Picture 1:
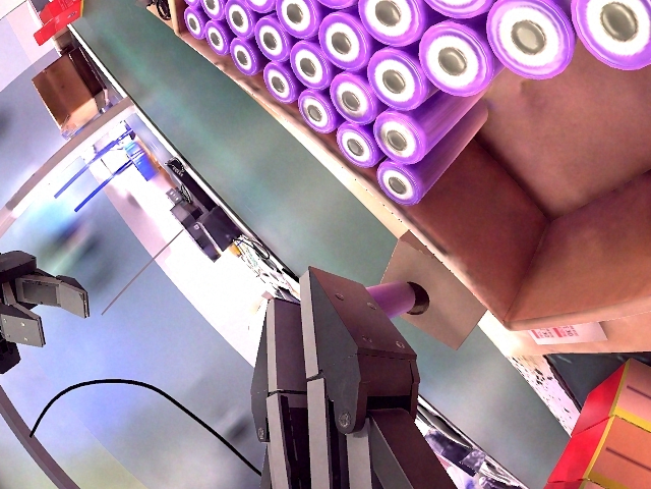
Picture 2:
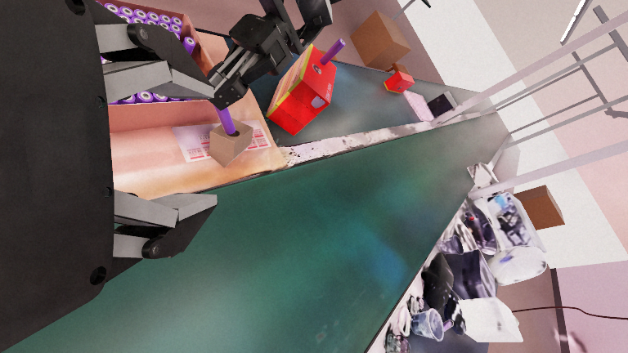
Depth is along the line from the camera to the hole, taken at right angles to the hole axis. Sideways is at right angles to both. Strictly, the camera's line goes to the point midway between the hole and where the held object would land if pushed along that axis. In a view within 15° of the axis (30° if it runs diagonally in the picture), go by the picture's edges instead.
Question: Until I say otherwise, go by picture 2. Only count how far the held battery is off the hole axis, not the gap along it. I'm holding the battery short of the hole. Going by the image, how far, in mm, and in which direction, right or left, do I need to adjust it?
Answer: 4.2 mm, right
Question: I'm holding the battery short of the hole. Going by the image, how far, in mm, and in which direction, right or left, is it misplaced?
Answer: 4.2 mm, left
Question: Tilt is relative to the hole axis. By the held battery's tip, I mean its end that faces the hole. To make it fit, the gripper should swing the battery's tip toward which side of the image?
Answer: Left
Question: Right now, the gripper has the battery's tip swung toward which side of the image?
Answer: Right
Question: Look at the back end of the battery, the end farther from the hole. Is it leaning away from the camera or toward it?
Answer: Toward it
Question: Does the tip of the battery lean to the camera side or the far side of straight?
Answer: It leans to the far side, by 4°.
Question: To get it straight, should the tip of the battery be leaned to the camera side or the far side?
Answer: Lean it 4° to the camera side.
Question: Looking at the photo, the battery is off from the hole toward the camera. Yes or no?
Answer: Yes
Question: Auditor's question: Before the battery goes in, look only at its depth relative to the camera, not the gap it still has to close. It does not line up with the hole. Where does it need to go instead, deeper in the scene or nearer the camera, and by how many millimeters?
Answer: Deeper in the scene, 3.4 mm
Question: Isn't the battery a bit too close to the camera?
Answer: Yes
